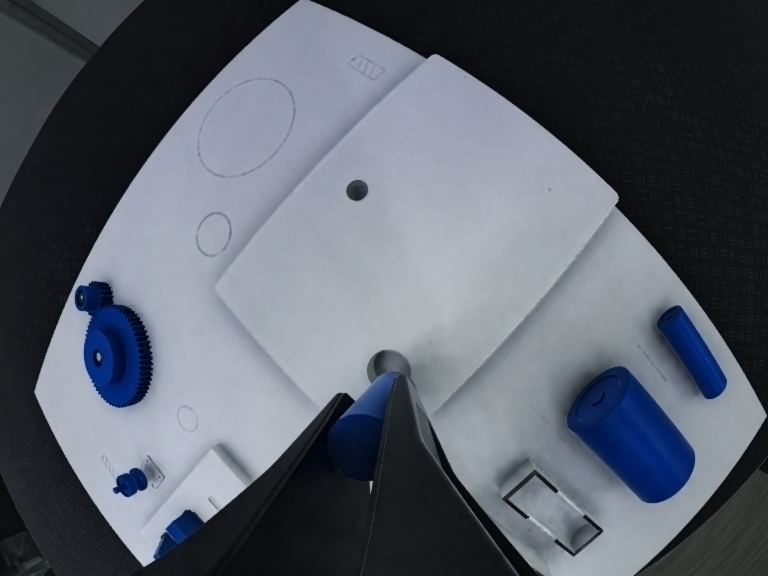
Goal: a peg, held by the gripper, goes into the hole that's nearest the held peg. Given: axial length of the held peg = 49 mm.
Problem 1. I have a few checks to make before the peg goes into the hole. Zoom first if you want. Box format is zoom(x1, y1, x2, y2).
zoom(330, 310, 470, 450)
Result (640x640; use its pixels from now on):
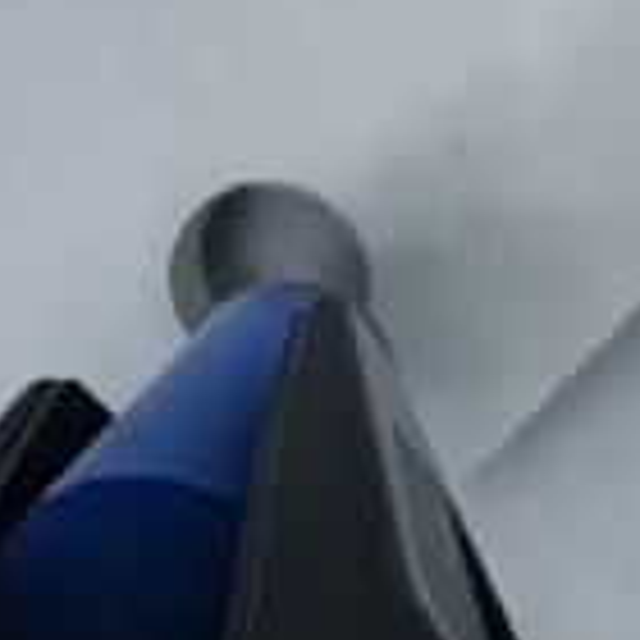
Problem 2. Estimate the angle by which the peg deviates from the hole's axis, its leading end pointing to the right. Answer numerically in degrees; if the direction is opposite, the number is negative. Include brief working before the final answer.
Leading end at [293, 383]
30 mm back along its center line: [217, 510]
If it were straight, that would be at [220, 502]
The difference has a component of 2.8 px to the left
At about 17.23 px/mm, that's 2.8 / 17.23 = 0.2 mm
Its rear end leans asin(0.2 / 30) = 0° that way
So: 0
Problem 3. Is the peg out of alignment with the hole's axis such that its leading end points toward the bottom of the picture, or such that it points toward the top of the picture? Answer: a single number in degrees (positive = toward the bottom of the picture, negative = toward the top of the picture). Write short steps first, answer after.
Leading end at [293, 383]
30 mm back along its center line: [217, 510]
If it were straight, that would be at [220, 502]
The difference has a component of 8.9 px toward the bottom of the picture
At about 16.28 px/mm, that's 8.9 / 16.28 = 0.5 mm
Its rear end leans asin(0.5 / 30) = 1° that way, so its leading end points toward the top of the picture
So: -1
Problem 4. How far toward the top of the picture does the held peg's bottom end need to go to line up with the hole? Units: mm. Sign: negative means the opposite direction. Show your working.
Leading end at [293, 383], hole at [267, 280]
Gap along the axis ≈ 15.2 mm
Pushed straight in, it lands at [317, 342]
Its miss has a component of 60.5 px toward the bottom of the picture
Scale that way ≈ 11.56 px/mm
Offset = 60.5 / 11.56 = 5.2 mm
So: 5.2
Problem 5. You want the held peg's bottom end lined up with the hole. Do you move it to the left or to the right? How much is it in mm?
4.3 mm left
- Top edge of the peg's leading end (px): [293, 279]
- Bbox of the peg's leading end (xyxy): [188, 280, 399, 483]
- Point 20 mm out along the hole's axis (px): [225, 326]
